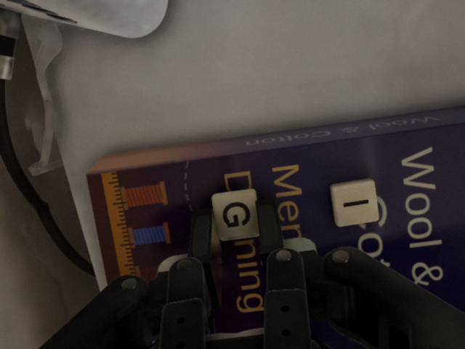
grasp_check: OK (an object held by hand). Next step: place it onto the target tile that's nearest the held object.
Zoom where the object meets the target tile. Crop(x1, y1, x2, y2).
crop(190, 150, 310, 270)
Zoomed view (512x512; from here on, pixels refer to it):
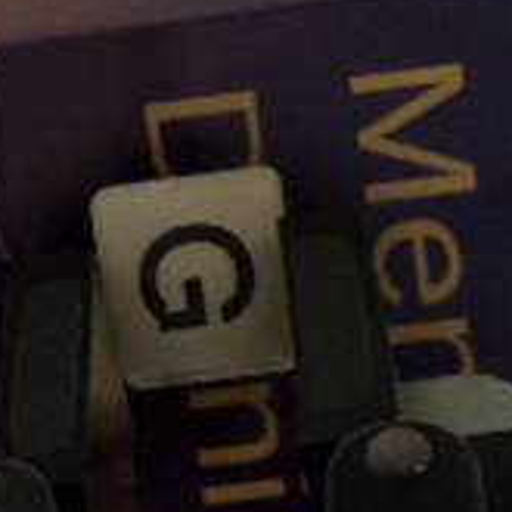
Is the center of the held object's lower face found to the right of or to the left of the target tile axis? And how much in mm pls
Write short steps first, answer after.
Leading end at (197, 269), target tile at (202, 295)
Gap along the axis ≈ 5.9 mm
Pushed straight on, it lands at (199, 255)
Its miss has a component of 3.7 px to the left
Scale that way ≈ 9.5 px/mm
Offset = 3.7 / 9.5 = 0.4 mm
=> left, 0.4 mm
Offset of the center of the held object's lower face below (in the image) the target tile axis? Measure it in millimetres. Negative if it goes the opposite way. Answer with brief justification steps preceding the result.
Leading end at (197, 269), target tile at (202, 295)
Gap along the axis ≈ 5.9 mm
Pushed straight on, it lands at (199, 255)
Its miss has a component of 39.5 px toward the top of the picture
Scale that way ≈ 9.24 px/mm
Offset = 39.5 / 9.24 = 4.3 mm
=> -4.3
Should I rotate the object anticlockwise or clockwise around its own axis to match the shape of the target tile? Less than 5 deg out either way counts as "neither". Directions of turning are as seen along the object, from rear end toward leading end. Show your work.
Across its leading end, its midline runs from (104, 281) to (291, 256)
Matched to the target tile, that would run from (104, 282) to (290, 256)
So it's rolled about 0°
=> neither
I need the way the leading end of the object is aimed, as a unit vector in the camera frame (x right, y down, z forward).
[0.04, -0.06, 1.00]
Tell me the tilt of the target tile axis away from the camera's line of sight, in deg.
15 deg
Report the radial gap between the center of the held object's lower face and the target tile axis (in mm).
4.3 mm
